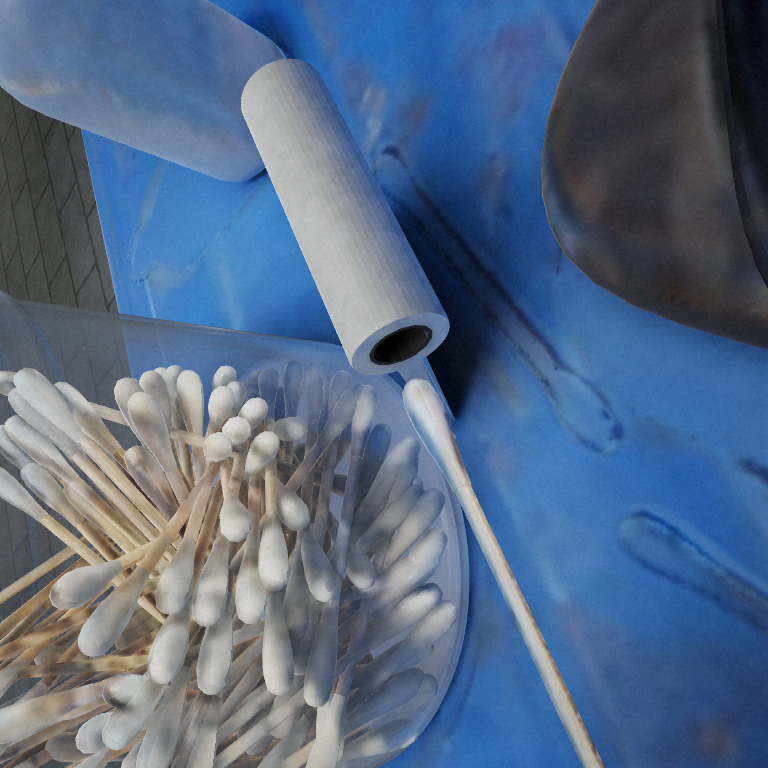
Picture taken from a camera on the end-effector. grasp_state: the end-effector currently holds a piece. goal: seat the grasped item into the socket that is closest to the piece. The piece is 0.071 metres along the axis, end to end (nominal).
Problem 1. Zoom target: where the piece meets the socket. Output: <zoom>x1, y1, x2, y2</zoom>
<zoom>220, 310, 550, 640</zoom>
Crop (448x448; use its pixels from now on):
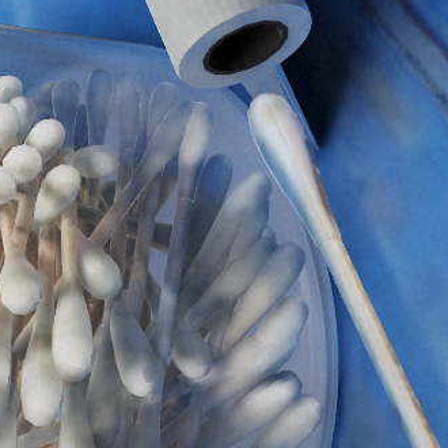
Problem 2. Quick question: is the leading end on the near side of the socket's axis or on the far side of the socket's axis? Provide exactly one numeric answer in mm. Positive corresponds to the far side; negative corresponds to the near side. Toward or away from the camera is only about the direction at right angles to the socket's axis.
4.6
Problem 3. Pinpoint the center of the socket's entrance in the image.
(246, 48)
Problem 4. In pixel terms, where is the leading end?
(261, 97)
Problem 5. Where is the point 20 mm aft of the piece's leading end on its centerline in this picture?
(354, 296)
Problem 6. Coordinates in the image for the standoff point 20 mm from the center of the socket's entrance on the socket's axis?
(342, 250)
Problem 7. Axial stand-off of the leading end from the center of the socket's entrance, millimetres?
3.0 mm
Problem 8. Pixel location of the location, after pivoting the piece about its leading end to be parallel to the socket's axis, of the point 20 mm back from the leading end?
(355, 296)
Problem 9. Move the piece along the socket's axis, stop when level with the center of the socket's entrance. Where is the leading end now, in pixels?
(248, 71)
